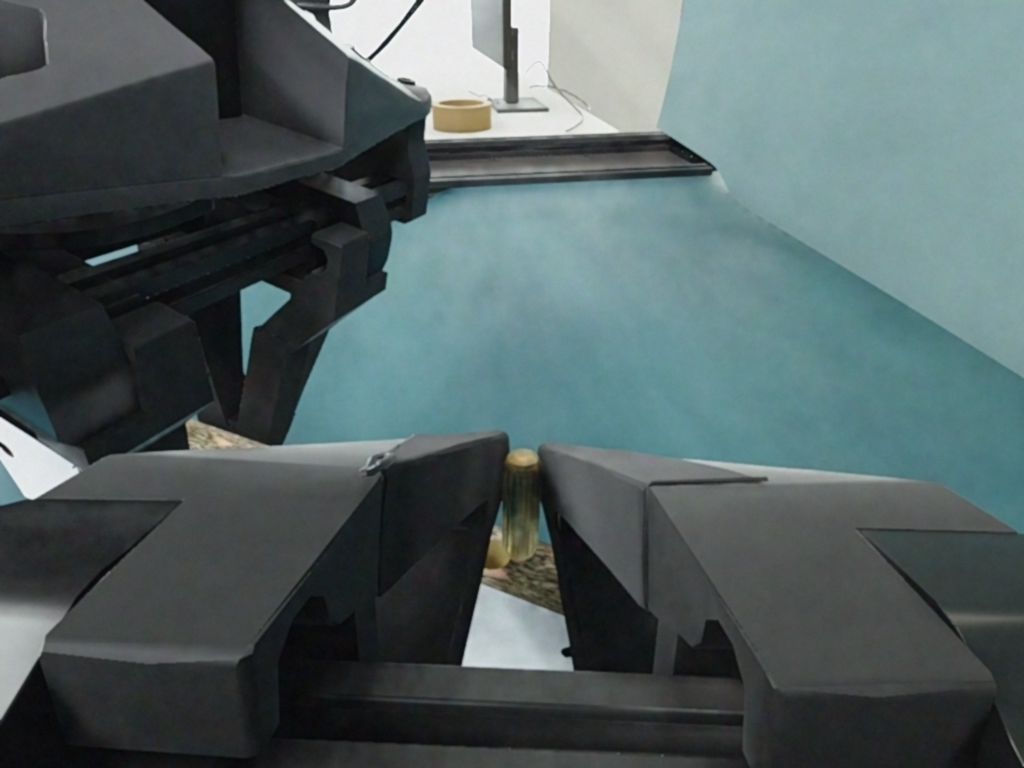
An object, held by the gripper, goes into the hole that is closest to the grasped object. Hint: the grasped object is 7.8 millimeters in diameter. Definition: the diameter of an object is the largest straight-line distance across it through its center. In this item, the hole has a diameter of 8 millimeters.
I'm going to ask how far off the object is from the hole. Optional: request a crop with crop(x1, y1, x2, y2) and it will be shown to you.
crop(430, 440, 600, 610)
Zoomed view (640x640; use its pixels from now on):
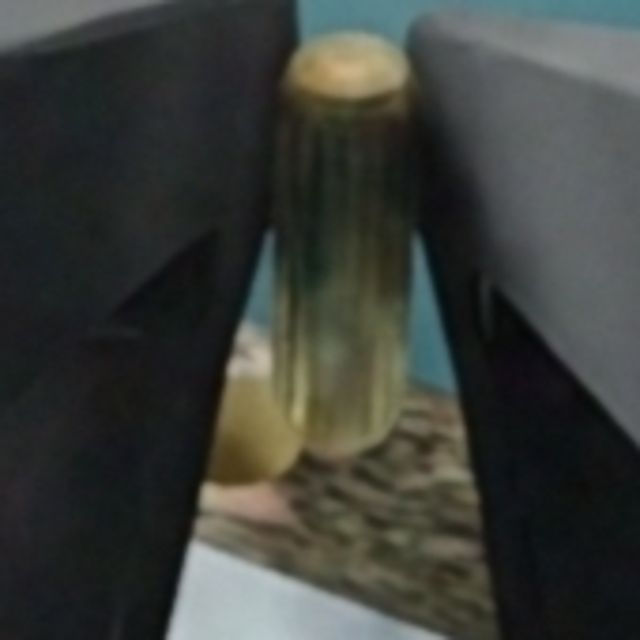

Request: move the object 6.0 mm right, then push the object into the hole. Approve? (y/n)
No. That move goes the wrong way. Swing the object's tail end 7° toward the camera, pivoting on its lower end. Move the object 6.0 mm left. Then push it straight in.
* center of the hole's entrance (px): (233, 431)
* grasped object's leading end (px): (337, 418)
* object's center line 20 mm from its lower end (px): (347, 136)
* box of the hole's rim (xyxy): [163, 376, 302, 489]
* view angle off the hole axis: 39°
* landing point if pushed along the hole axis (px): (337, 435)
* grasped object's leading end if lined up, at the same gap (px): (232, 414)
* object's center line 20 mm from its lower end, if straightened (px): (340, 164)
